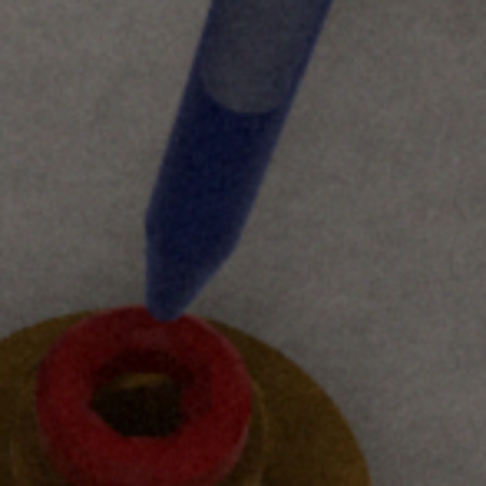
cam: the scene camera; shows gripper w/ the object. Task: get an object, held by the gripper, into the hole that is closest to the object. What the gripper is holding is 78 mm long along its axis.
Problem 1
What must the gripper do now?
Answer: Swing the object's upper end 9 degrees left, pivoting on its leading end. Shift the object 1.2 mm left and 7.0 mm towards the camera. Then push it straight in.

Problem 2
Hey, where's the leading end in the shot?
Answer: (164, 306)

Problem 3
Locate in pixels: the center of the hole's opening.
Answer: (144, 384)

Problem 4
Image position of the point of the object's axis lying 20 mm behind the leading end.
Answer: (218, 151)

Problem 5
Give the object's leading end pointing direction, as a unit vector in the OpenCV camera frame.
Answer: [-0.18, 0.48, 0.86]

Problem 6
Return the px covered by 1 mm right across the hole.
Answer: 12.2

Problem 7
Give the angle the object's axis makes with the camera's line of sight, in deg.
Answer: 37

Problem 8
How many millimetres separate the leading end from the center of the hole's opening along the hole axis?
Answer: 1.4 mm

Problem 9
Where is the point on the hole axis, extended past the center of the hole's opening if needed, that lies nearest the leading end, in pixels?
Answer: (144, 374)

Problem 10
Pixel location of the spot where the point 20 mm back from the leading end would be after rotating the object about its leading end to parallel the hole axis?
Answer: (176, 144)

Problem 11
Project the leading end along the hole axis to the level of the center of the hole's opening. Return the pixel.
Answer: (163, 315)

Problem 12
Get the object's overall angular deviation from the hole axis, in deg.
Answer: 9
